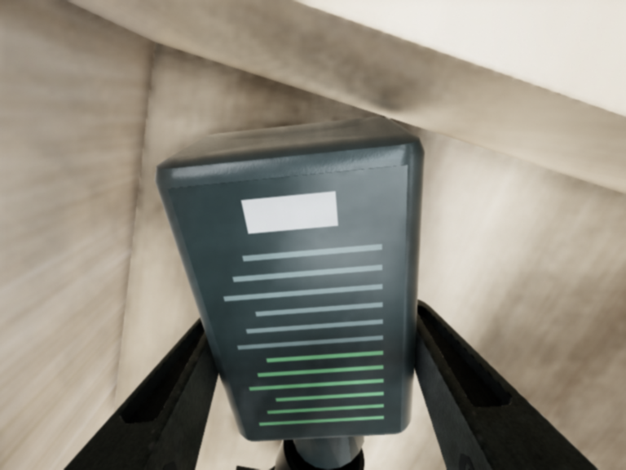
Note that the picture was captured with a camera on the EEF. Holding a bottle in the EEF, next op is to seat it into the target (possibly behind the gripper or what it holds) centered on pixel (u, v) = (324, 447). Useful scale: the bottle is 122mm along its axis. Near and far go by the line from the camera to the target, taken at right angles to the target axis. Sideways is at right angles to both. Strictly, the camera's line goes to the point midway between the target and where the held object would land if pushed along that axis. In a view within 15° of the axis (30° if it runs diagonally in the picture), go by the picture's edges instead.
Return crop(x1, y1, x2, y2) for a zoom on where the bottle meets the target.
crop(240, 170, 540, 470)
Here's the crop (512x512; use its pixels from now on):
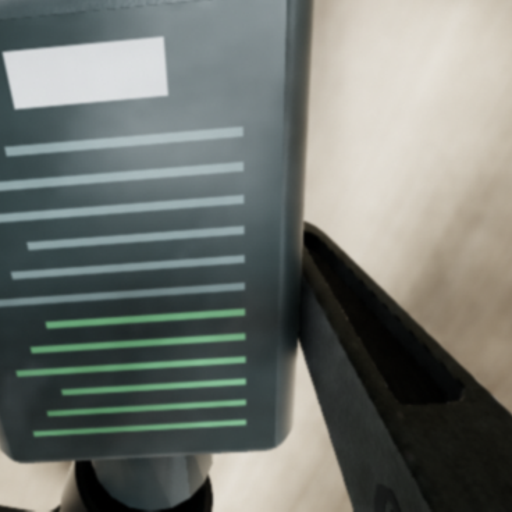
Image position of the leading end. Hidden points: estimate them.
[152, 443]
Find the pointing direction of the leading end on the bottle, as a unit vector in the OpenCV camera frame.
[0.10, 0.89, 0.45]
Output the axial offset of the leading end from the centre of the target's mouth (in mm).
9
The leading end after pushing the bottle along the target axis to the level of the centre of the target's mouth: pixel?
[142, 467]
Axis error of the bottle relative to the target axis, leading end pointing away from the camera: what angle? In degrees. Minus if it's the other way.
+15
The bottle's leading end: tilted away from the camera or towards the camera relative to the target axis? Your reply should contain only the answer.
Away
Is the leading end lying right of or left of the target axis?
Left
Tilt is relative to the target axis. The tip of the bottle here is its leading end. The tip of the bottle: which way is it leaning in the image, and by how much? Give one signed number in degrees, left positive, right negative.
-18°
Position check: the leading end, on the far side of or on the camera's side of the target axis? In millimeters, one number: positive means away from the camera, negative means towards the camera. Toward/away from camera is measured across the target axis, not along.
+1
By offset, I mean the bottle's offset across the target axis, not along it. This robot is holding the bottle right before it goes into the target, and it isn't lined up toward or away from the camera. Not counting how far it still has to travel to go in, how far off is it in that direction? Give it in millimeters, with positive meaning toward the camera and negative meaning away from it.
-1 mm
